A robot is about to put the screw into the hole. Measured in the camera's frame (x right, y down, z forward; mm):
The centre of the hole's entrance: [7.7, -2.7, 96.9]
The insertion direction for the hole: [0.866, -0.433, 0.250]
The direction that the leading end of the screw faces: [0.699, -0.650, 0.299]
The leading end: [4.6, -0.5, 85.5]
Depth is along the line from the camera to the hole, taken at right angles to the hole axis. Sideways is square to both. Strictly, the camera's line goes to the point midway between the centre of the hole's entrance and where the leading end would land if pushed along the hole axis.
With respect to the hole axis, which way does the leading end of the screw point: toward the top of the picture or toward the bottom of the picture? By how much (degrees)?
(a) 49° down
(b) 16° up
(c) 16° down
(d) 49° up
b
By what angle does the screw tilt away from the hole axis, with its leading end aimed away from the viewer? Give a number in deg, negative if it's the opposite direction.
3
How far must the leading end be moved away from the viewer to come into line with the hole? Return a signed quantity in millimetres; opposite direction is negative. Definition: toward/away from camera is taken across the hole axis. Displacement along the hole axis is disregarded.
10.1
